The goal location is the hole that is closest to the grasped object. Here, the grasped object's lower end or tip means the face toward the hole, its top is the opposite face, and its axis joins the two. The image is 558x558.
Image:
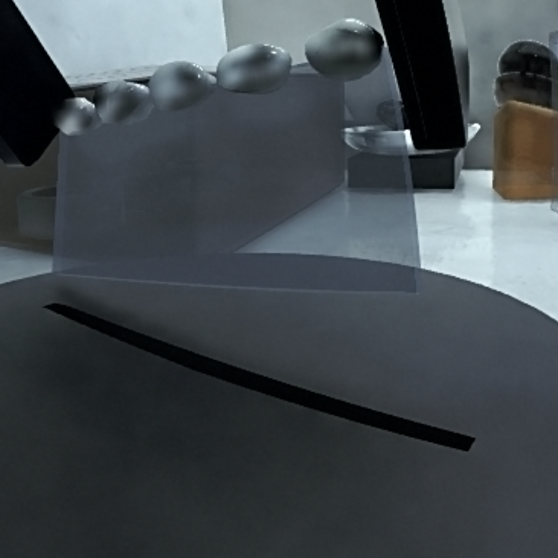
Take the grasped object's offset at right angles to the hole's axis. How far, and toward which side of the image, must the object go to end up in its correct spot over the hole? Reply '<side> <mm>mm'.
right 1.6mm
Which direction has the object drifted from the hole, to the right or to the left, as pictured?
It has drifted to the left.
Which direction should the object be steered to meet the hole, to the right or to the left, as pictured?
It should be steered to the right.
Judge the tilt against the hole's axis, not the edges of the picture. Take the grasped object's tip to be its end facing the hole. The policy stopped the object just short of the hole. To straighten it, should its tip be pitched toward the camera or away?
Its tip should be pitched away from the camera.
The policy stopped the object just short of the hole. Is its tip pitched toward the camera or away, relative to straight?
Its tip is pitched toward the camera.
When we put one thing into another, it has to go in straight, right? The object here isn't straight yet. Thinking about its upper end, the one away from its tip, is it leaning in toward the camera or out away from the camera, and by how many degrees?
Out away from the camera, 11 degrees.
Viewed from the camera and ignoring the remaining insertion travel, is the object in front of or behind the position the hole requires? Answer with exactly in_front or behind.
behind
